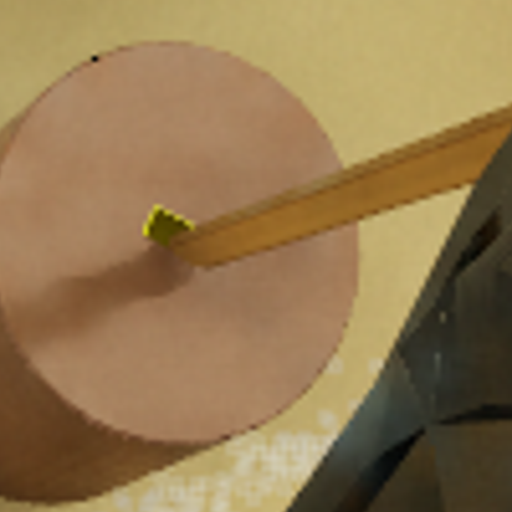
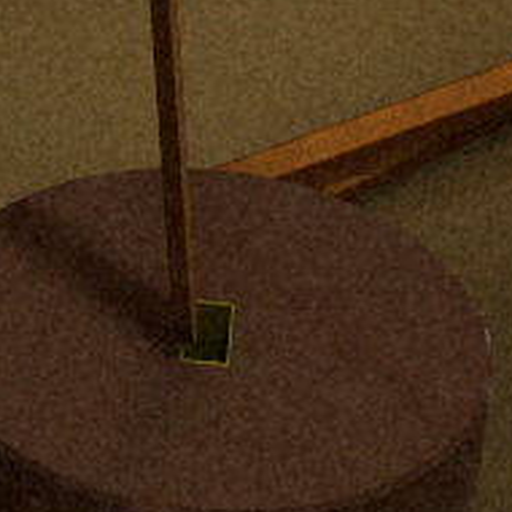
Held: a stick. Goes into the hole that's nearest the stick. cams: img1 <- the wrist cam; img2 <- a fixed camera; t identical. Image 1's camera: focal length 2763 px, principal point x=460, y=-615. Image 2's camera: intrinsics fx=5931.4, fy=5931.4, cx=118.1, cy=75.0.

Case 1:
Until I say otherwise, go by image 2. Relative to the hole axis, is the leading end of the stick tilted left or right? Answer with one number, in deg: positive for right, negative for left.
8
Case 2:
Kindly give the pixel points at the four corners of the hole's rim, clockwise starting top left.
x=188, y=301, x=232, y=306, x=226, y=363, x=182, y=358
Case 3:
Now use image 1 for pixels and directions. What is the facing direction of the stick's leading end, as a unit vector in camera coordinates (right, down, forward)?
[-0.32, 0.36, 0.87]
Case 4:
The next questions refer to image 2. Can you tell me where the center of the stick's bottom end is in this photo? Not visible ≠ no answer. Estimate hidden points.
x=187, y=337
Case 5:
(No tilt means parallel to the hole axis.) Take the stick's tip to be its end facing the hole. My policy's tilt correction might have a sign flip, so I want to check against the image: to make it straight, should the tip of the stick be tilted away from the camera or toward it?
The tip should be tilted away from the camera.
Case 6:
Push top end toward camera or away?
toward
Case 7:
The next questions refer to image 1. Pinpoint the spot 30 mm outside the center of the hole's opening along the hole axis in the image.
x=284, y=169
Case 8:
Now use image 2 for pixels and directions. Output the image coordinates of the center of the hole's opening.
x=207, y=332
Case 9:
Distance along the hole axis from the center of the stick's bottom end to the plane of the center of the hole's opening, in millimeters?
0 mm
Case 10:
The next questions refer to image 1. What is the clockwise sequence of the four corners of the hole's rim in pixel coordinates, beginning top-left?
x=156, y=207, x=214, y=237, x=202, y=264, x=145, y=235
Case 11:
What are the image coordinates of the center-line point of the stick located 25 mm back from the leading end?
x=248, y=231
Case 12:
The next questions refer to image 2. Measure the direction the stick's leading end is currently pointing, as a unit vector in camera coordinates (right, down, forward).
[0.06, 0.85, 0.52]
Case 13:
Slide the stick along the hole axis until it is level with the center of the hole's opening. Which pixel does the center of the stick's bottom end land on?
x=186, y=340
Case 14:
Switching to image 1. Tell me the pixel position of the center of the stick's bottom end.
x=186, y=253
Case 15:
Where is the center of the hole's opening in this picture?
x=179, y=236
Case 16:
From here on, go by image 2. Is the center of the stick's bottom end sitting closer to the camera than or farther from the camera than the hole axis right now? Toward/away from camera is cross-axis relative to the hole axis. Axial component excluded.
closer
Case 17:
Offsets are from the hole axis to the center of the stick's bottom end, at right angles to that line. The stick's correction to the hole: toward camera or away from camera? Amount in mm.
Away from camera, 1 mm.
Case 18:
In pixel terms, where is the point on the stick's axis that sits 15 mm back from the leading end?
x=174, y=158
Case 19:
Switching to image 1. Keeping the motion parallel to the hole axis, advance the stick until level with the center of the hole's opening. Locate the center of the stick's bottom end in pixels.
x=185, y=254
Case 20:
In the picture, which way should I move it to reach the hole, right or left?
left
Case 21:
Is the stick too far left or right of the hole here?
right
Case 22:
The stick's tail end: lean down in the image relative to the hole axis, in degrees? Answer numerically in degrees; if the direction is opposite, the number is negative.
7
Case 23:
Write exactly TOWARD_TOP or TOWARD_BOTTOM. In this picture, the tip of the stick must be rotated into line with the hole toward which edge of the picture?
TOWARD_BOTTOM
